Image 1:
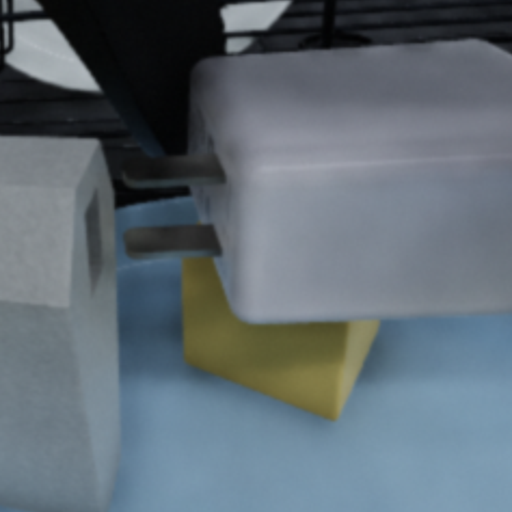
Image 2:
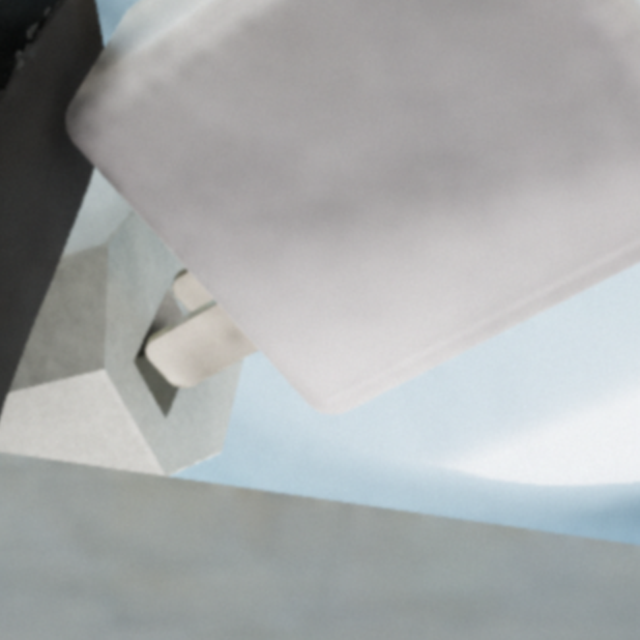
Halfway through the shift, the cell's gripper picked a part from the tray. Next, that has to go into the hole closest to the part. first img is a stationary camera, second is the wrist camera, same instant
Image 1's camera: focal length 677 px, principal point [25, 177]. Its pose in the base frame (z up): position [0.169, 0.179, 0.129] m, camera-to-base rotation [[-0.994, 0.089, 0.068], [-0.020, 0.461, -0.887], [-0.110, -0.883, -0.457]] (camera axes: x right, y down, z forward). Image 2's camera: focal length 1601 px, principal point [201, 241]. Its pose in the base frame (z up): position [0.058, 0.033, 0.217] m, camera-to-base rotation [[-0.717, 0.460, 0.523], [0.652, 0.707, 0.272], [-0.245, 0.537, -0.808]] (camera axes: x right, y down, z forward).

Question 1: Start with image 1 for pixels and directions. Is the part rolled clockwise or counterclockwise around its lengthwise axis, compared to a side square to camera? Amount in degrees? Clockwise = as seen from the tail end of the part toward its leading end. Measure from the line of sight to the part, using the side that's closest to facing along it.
counterclockwise, 31 degrees
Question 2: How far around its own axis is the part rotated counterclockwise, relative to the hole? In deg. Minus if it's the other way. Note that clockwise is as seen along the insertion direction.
0
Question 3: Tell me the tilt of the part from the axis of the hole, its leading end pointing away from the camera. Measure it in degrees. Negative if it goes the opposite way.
-13
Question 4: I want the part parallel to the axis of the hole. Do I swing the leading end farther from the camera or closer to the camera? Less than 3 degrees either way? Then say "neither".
farther
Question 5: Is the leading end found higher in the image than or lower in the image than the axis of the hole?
higher
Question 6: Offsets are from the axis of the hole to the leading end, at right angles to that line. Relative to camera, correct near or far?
Near
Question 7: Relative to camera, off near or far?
Far
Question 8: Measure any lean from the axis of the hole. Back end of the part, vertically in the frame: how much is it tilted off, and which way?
7°, up
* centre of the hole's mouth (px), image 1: [94, 242]
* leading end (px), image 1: [124, 209]
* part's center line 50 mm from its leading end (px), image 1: [464, 192]
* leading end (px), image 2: [173, 335]
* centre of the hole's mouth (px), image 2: [167, 351]
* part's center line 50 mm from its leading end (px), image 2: [542, 121]
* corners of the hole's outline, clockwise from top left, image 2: [168, 286], [198, 342], [166, 419], [133, 361]
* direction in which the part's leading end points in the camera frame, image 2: [-0.74, 0.45, 0.50]
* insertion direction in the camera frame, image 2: [-0.87, 0.24, 0.42]
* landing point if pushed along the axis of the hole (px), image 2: [143, 342]
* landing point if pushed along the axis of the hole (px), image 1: [98, 208]
